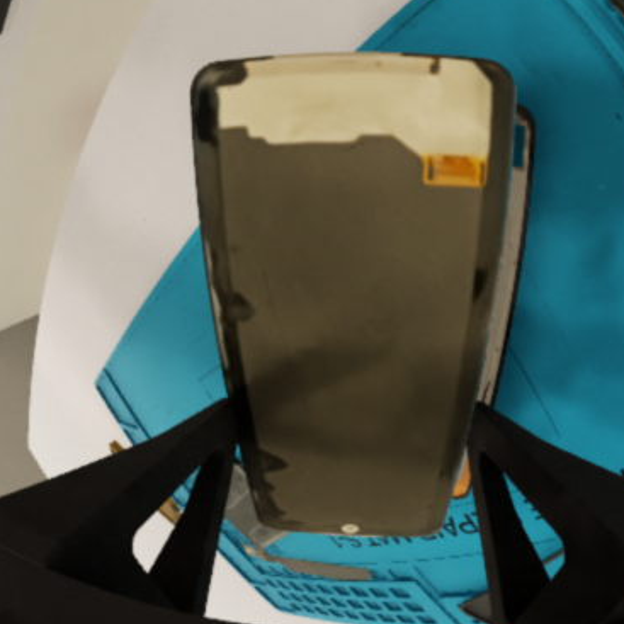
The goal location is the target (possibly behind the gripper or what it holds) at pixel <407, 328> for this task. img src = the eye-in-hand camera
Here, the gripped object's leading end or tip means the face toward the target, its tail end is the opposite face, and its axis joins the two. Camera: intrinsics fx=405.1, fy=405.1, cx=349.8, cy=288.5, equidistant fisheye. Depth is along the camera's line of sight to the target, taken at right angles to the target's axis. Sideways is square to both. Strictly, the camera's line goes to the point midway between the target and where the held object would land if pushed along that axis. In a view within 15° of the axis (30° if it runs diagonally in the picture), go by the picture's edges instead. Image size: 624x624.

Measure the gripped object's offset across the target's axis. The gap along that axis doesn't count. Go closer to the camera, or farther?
Farther.
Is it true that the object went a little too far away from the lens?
No
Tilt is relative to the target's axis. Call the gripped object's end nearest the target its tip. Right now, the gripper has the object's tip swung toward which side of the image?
Left
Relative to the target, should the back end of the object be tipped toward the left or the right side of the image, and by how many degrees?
Toward the left side, 22 degrees
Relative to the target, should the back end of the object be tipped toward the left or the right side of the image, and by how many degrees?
Toward the left side, 22 degrees
